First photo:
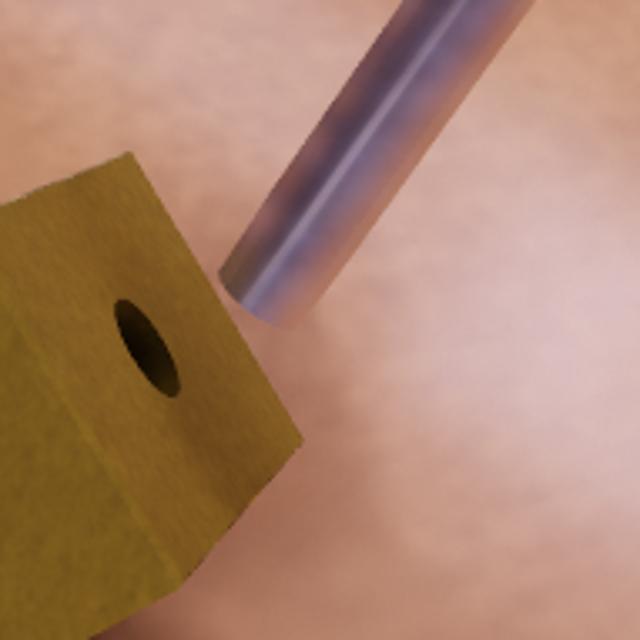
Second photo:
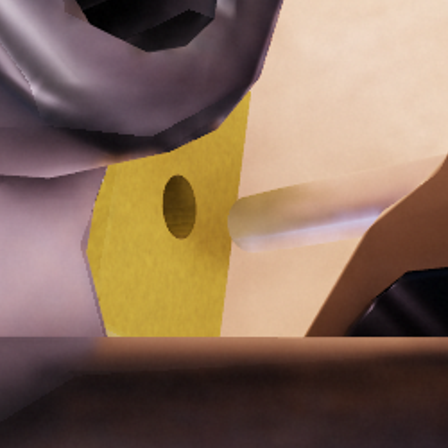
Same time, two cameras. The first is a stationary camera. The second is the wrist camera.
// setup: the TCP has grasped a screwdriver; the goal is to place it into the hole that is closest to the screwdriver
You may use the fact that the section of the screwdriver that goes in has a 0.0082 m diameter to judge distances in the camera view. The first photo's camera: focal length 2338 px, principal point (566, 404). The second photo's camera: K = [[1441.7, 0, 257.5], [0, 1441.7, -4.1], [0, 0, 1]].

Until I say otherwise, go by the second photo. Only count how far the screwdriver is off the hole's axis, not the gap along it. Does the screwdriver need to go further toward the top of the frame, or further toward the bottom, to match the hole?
Further toward the top
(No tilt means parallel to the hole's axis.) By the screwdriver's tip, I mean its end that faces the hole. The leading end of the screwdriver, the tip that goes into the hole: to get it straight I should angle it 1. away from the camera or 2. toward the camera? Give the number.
2
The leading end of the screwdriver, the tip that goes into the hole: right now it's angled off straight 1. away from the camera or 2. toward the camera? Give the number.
1
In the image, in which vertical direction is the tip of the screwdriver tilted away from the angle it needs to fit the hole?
Down
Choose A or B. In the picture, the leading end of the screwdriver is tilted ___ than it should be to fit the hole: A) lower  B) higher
A
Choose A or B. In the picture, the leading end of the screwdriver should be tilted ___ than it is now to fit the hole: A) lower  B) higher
B
